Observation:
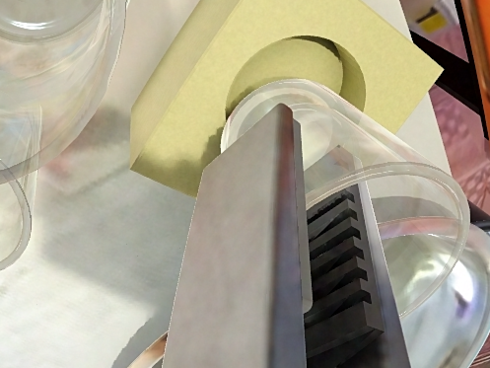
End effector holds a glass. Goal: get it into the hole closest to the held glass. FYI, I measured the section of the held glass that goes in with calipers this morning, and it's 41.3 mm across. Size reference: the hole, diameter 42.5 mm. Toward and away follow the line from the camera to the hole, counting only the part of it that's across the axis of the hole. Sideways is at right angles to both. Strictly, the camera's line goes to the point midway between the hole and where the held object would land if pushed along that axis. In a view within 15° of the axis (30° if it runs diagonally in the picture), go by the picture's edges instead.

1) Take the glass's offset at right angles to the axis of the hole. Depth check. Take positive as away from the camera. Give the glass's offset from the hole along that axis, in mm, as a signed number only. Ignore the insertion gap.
+4.3
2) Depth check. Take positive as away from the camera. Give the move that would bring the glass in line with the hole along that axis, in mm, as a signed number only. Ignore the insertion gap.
-4.3
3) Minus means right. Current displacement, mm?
8.0 mm
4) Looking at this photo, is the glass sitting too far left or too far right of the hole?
It's sitting too far left.
